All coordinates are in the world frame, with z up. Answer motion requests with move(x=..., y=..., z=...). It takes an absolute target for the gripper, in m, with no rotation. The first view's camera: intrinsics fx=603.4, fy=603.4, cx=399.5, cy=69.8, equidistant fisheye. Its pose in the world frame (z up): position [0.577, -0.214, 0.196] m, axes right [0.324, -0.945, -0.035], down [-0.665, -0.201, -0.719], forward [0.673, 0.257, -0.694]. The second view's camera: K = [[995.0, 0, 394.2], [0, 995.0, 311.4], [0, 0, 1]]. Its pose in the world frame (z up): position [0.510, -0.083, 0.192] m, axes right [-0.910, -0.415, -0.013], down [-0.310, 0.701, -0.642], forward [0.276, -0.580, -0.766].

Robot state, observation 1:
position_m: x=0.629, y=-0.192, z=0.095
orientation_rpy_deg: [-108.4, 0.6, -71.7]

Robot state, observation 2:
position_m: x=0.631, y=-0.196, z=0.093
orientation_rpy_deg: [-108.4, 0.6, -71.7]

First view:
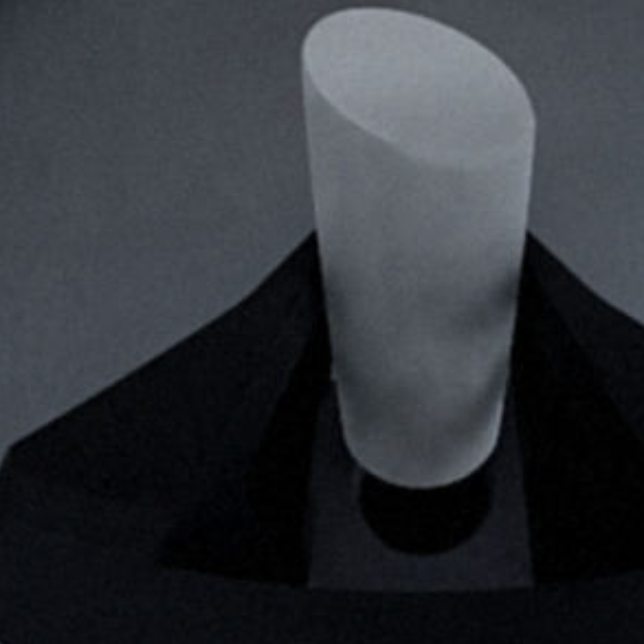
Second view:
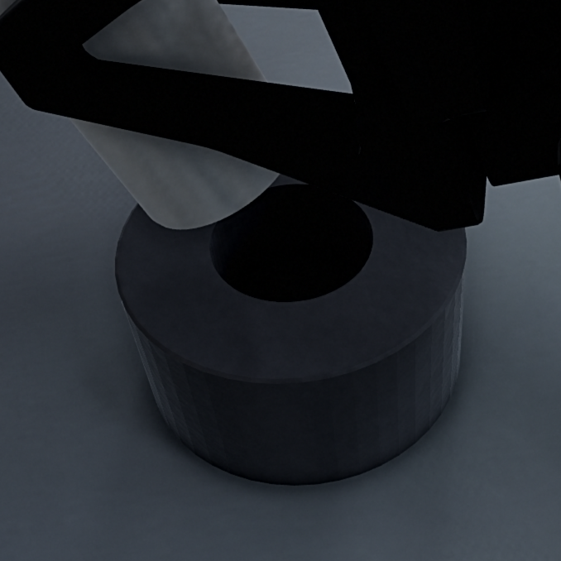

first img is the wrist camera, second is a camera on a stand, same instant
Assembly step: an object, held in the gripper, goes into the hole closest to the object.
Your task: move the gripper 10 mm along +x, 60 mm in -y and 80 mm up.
move(x=0.641, y=-0.256, z=0.173)
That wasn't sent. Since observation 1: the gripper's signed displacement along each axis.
x=0.002, y=-0.004, z=-0.002
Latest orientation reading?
[-108.4, 0.6, -71.7]
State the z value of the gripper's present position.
0.093 m
